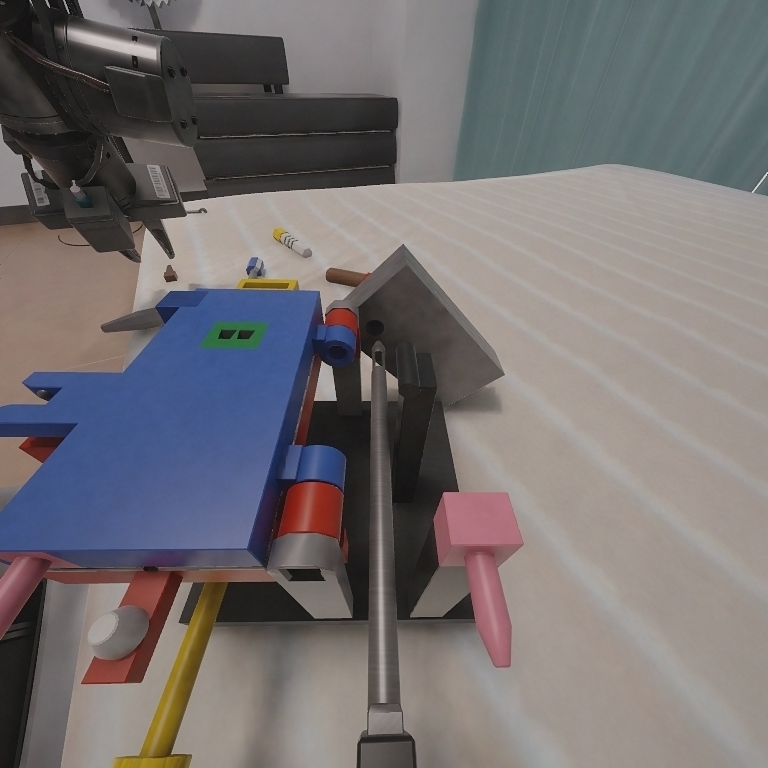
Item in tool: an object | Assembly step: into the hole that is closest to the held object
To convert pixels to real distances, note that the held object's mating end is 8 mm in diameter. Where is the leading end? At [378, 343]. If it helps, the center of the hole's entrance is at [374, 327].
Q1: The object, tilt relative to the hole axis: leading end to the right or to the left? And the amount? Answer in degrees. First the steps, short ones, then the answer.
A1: Leading end at [378, 343]
50 mm back along its center line: [379, 403]
If it were straight, that would be at [378, 406]
The difference has a component of 1.0 px to the right
At about 2.06 px/mm, that's 1.0 / 2.06 = 0.5 mm
Its tail end leans asin(0.5 / 50) = 1° that way, so its leading end points to the left
Answer: 1 degree left
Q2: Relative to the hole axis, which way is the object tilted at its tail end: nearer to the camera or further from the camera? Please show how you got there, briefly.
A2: If it were straight, the object would be seen about 38° from end-on
It's seen about 35° from end-on
Its tail end leans 38 - 35 = 3° nearer to the camera, so its leading end points further from the camera
Answer: Nearer
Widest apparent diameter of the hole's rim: 19 px
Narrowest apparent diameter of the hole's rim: 16 px
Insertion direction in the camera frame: [-0.01, -0.71, 0.70]
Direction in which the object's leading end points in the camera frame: [-0.02, -0.68, 0.73]
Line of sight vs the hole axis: 35 degrees
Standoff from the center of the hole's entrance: 16.4 mm
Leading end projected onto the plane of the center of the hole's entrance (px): [378, 327]
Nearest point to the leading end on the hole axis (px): [374, 343]
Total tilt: 2 degrees
